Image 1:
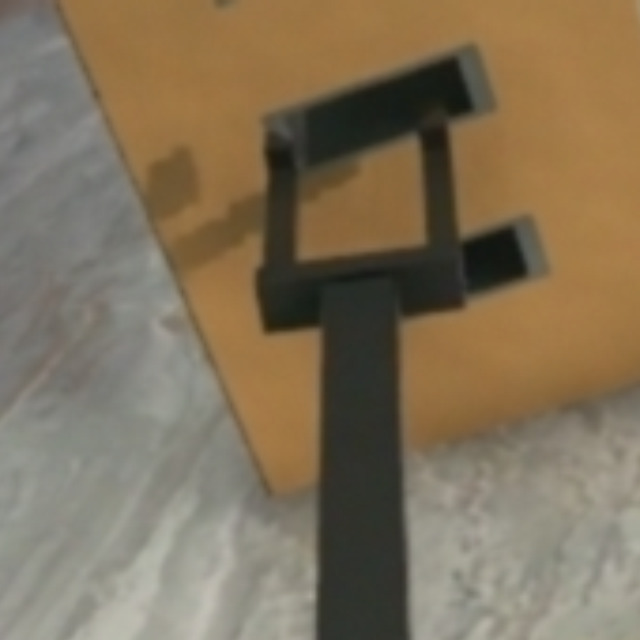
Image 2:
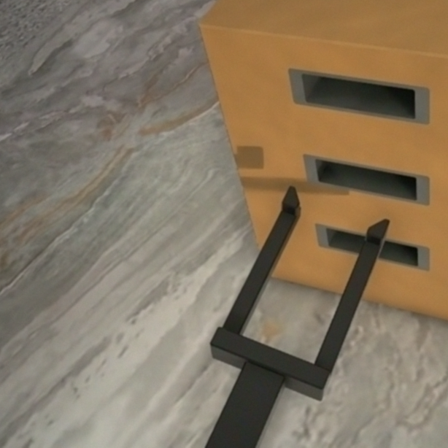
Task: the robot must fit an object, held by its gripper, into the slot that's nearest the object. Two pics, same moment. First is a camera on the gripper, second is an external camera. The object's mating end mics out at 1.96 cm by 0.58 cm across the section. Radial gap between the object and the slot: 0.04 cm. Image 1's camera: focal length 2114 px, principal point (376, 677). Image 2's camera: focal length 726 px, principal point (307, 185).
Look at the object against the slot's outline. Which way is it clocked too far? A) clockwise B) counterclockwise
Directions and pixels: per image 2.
A
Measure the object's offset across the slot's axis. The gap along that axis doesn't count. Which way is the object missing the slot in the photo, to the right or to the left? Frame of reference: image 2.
It's missing it to the left.
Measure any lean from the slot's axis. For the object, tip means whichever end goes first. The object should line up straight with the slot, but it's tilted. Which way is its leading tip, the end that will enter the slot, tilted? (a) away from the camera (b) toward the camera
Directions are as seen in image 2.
b
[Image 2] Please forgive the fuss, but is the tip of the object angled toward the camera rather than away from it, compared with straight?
Yes
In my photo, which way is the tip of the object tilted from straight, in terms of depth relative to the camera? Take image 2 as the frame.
Toward the camera
